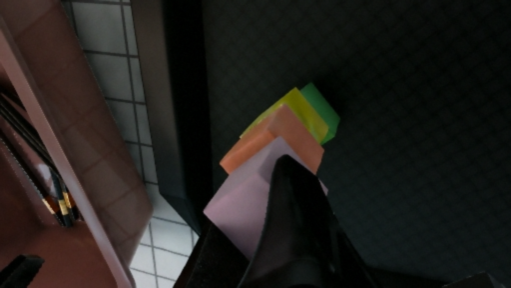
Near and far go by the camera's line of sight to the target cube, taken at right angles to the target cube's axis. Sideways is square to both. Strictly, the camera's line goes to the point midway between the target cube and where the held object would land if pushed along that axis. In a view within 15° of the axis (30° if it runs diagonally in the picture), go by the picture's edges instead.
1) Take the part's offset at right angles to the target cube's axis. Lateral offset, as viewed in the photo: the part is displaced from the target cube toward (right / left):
Right

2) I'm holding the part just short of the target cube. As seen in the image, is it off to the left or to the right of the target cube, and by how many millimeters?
To the right, 8 mm
